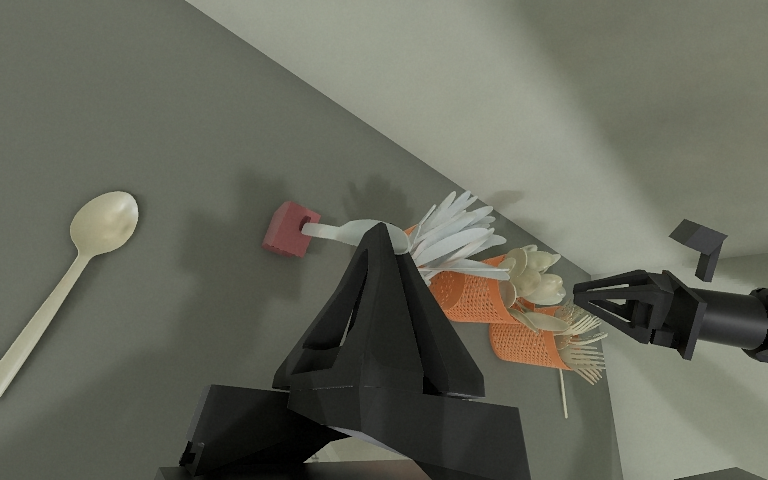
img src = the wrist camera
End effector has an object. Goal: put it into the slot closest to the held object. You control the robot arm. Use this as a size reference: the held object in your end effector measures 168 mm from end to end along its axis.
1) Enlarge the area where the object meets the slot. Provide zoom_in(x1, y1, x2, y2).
zoom_in(250, 170, 350, 270)
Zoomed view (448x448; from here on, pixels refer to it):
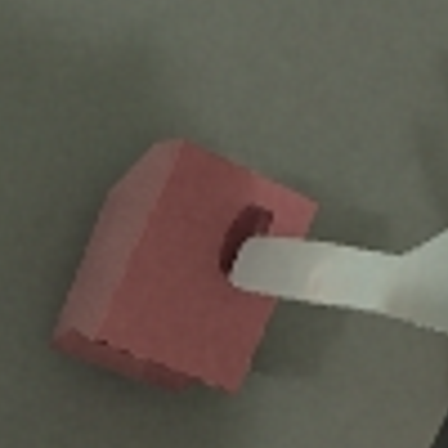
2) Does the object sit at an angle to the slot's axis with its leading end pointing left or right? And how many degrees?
0°
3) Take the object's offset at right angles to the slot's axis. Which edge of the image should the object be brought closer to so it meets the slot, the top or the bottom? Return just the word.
top
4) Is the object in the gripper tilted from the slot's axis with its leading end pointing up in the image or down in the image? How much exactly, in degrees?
1° down
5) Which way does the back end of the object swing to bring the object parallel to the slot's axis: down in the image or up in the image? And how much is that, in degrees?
1° down
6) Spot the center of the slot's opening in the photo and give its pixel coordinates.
x=243, y=240
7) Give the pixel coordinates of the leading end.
x=241, y=261
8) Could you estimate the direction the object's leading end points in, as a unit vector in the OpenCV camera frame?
[-0.51, -0.08, 0.86]
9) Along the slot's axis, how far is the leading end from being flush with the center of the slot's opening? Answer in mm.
Unclear from nearly end-on: probably 0 to 14 mm. A look from the side would settle it.
